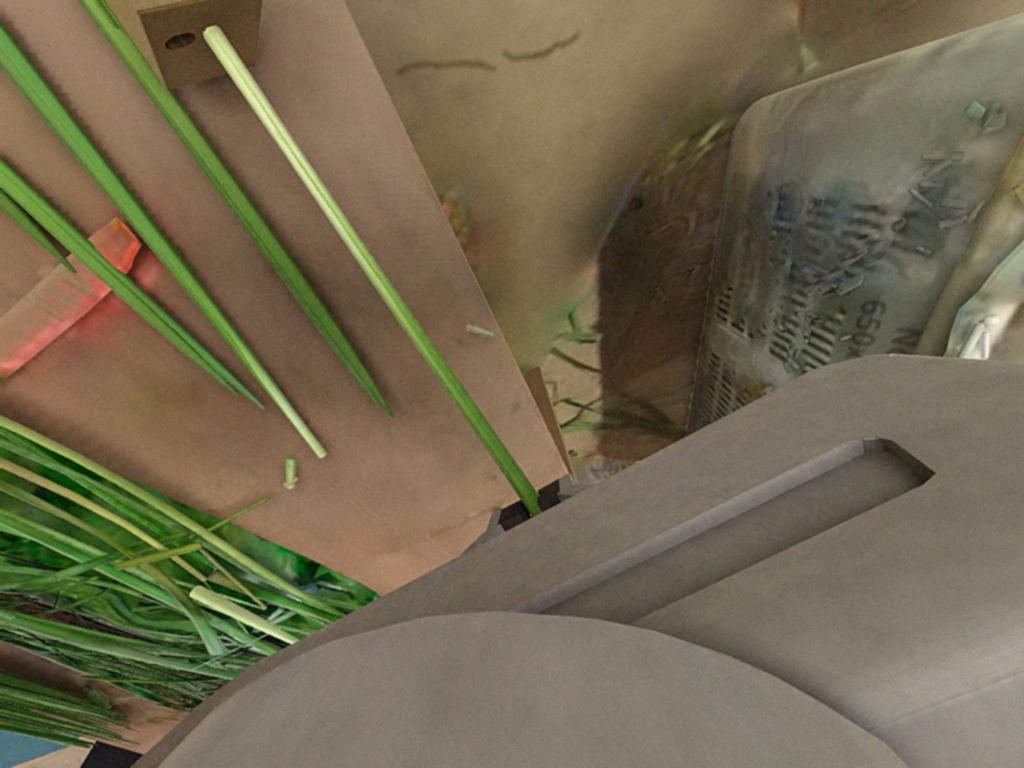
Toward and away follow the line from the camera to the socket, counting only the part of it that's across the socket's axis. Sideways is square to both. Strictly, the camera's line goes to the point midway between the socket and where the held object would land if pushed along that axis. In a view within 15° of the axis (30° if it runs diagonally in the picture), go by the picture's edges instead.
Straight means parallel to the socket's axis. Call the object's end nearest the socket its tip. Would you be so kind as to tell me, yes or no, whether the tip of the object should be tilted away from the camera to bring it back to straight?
No
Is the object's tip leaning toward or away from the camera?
It's leaning away from the camera.
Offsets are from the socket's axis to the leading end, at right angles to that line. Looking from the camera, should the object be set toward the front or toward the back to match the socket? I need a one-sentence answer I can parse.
It should be set toward the back.
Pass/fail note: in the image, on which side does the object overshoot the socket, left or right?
Right
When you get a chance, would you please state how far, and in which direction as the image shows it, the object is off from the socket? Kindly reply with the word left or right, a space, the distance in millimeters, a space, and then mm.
right 7.9 mm
